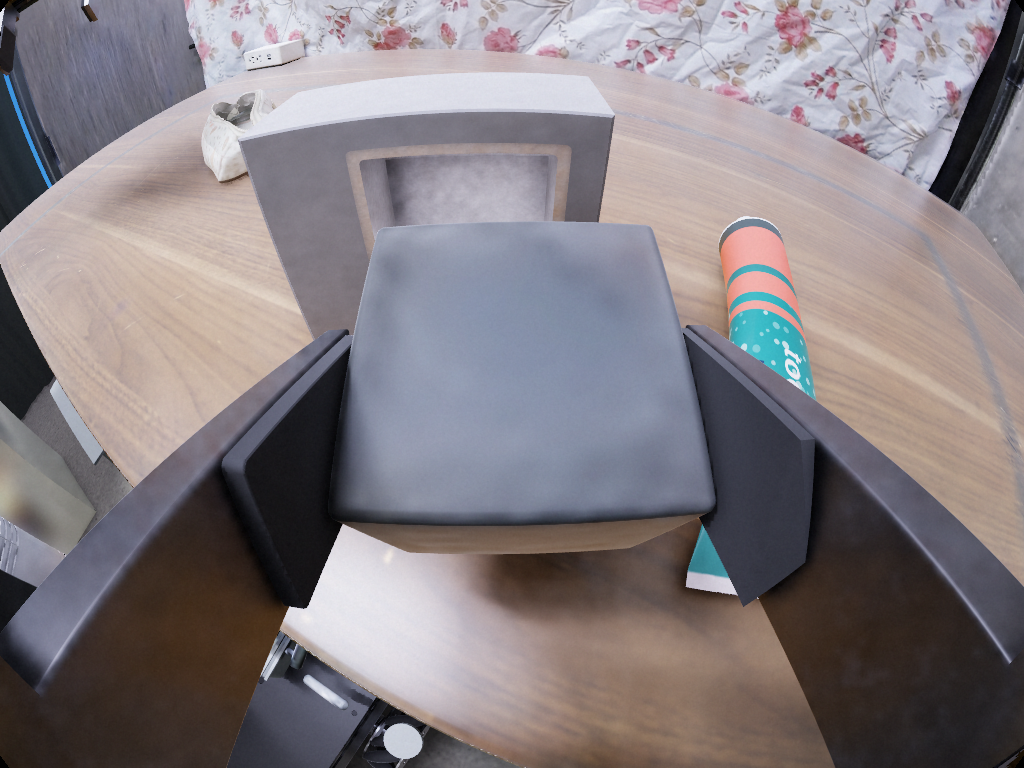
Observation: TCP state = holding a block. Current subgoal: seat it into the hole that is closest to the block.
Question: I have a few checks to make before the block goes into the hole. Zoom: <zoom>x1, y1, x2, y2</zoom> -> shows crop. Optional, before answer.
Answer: <zoom>200, 0, 820, 620</zoom>
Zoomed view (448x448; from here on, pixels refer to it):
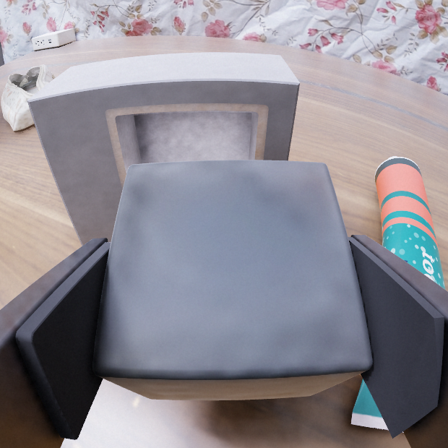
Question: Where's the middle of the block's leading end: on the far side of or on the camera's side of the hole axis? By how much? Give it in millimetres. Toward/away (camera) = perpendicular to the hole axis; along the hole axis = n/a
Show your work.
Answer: Leading end at (227, 213), hole at (188, 163)
Gap along the axis ≈ 38.7 mm
Pushed straight in, it lands at (227, 153)
Its miss has a component of 13.5 px towards the camera
Scale that way ≈ 1.98 px/mm
Offset = 13.5 / 1.98 = 6.8 mm
Answer: Camera's side, 6.8 mm
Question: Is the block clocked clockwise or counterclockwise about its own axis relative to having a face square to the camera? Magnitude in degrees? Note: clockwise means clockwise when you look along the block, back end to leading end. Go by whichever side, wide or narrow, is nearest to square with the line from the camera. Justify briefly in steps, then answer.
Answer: Across its leading end, its midline runs from (144, 215) to (309, 213)
Square to the camera, that would run from (145, 216) to (310, 212)
So it's rolled about 1° clockwise
Answer: Clockwise, 1°
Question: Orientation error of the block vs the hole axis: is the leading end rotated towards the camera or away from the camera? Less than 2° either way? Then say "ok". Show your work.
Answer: If it were straight, the block would be seen about 41° from end-on
It's seen about 51° from end-on
Its back end leans 51 - 41 = 10° away from the camera, so its leading end points towards the camera
Answer: Towards
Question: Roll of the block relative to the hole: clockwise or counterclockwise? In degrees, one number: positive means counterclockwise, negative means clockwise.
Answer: +1
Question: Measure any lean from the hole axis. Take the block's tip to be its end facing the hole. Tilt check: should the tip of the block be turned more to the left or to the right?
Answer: right
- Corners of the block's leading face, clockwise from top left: (127, 162), (327, 160), (296, 251), (157, 253)
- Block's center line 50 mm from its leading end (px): (231, 369)
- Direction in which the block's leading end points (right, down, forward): [-0.02, -0.89, 0.46]
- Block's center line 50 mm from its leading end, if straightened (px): (229, 360)
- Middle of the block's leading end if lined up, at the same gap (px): (178, 224)
